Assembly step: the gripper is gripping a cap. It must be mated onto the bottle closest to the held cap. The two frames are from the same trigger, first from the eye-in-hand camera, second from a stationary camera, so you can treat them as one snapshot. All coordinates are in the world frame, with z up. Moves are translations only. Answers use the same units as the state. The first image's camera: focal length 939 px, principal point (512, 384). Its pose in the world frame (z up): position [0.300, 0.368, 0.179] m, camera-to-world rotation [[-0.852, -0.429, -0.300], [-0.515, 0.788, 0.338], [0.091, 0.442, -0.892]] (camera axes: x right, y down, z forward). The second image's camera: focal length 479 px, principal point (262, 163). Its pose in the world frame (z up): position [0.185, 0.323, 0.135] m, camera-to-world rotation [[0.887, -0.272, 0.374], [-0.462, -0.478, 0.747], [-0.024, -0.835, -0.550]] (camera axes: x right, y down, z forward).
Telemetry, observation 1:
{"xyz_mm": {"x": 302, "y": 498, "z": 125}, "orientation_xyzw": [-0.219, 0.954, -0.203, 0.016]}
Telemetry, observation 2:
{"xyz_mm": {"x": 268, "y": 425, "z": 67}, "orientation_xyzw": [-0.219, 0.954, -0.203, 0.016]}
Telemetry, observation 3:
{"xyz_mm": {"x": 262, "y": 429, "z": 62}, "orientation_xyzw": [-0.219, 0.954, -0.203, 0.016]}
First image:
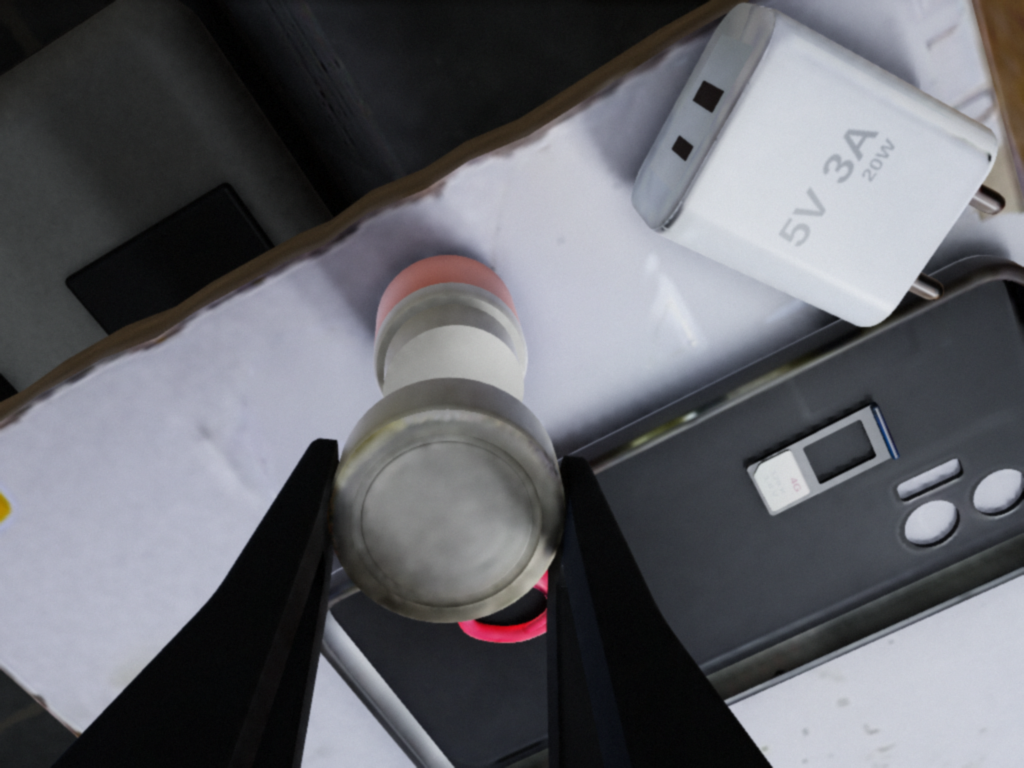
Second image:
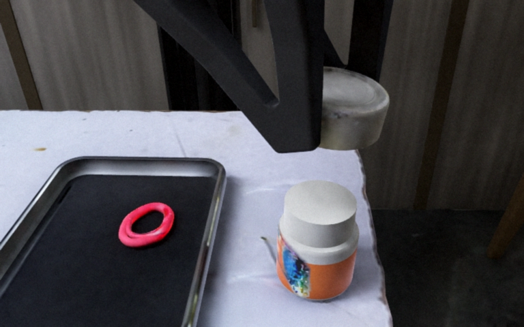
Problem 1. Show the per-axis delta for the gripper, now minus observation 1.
{"x": -40, "y": -69, "z": -63}
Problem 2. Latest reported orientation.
[-0.219, 0.954, -0.203, 0.016]
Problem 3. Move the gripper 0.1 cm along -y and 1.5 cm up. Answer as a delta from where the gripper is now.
{"x": 0, "y": -1, "z": 15}
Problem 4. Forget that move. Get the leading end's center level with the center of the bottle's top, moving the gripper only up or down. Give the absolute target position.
{"x": 262, "y": 429, "z": 33}
